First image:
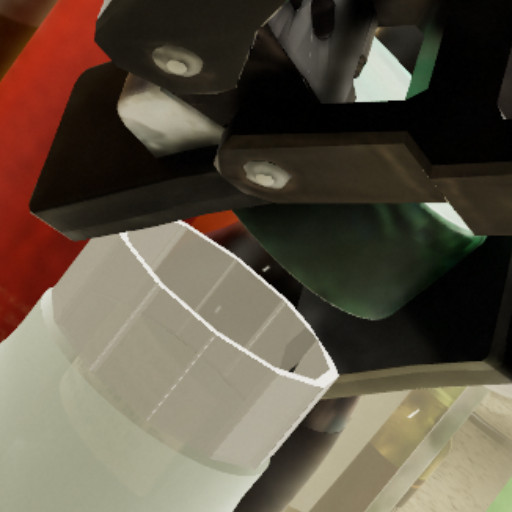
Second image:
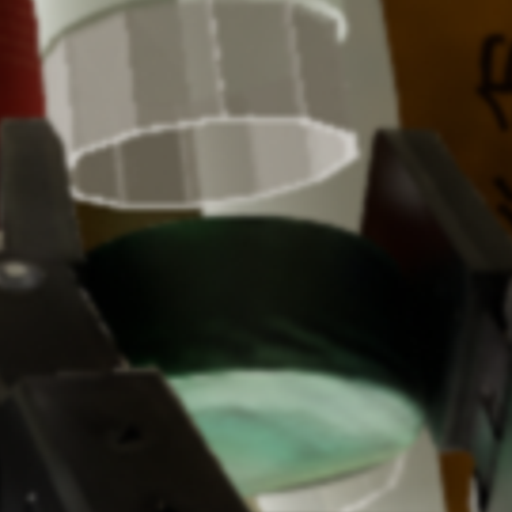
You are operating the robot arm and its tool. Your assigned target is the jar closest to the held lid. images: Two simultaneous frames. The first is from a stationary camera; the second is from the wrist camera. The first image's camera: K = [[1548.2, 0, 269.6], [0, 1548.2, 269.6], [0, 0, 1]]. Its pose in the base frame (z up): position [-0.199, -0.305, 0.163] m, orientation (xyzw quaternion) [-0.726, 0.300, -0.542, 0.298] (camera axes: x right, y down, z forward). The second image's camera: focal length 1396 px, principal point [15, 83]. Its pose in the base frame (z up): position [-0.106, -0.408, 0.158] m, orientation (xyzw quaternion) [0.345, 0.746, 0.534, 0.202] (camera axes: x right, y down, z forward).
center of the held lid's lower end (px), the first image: [287, 188]
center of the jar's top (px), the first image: [228, 292]
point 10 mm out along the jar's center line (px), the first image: [275, 233]
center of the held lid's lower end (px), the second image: [223, 298]
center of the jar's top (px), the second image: [205, 166]
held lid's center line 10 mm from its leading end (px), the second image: [231, 379]
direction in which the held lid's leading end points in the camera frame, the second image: [-0.01, -0.83, 0.56]
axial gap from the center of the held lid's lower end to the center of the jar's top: 0.0151 m
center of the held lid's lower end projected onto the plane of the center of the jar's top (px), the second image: [208, 173]
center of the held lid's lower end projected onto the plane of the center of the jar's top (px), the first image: [216, 278]
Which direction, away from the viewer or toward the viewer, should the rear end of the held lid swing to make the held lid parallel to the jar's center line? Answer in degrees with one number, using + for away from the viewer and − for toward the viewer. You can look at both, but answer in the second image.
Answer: 14
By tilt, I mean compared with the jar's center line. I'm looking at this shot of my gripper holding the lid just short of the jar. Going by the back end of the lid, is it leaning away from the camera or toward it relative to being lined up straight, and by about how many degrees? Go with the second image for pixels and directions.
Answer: Toward the camera, 14°
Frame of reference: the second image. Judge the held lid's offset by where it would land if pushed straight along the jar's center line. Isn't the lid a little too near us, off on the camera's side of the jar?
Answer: No
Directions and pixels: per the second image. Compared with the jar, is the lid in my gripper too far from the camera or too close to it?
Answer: It's too far from the camera.
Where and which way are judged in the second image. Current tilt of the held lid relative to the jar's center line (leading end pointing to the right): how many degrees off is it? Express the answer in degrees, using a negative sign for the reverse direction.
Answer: 1
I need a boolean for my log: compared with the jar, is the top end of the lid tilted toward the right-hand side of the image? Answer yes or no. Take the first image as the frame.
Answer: yes
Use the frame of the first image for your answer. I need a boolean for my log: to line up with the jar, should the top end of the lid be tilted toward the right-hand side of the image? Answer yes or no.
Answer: no
